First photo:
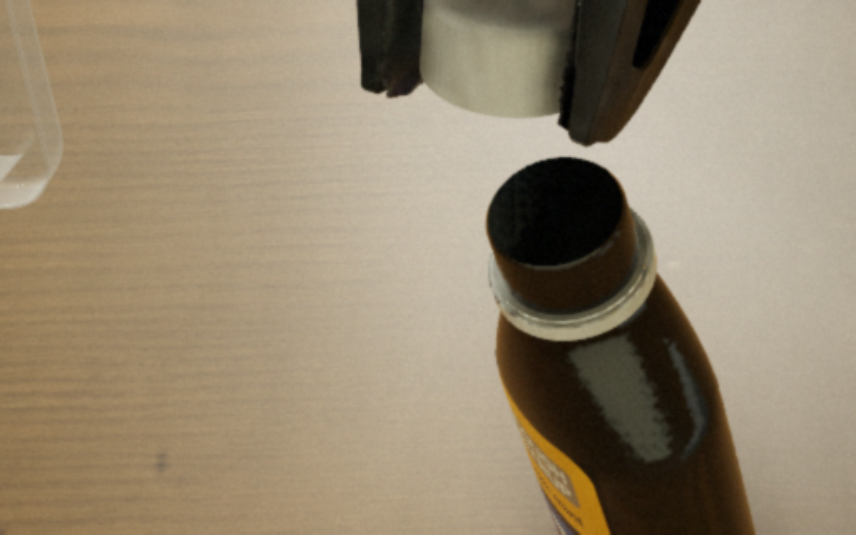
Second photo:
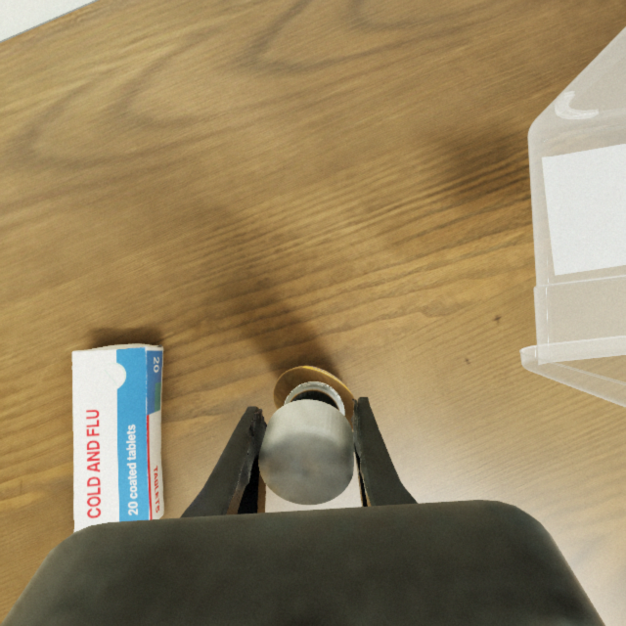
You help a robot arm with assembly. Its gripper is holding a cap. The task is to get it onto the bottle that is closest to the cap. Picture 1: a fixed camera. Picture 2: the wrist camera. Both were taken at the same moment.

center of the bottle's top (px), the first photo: (555, 211)
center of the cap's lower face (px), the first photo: (511, 71)
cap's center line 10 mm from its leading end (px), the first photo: (514, 18)
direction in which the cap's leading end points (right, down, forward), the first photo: [-0.03, 0.83, 0.55]
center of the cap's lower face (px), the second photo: (309, 437)
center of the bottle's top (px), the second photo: (312, 418)
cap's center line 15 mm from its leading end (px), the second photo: (305, 467)
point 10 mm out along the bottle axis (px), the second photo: (311, 422)
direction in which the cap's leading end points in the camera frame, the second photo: [0.07, -0.31, 0.95]
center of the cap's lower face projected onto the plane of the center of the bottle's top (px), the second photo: (312, 419)
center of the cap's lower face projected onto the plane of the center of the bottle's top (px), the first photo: (555, 209)

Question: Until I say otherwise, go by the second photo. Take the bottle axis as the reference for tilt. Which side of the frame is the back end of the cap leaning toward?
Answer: Left

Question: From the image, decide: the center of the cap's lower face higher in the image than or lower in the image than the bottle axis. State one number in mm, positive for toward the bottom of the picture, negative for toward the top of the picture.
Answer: 0.3

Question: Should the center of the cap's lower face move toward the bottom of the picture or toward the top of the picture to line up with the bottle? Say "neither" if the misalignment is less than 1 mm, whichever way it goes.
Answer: neither

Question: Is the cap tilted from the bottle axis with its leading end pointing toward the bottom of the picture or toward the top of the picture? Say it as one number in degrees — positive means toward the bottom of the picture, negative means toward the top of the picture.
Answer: -24

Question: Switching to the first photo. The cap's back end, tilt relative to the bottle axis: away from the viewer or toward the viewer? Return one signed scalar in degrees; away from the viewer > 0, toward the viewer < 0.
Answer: 16

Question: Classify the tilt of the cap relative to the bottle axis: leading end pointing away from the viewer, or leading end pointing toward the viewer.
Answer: toward
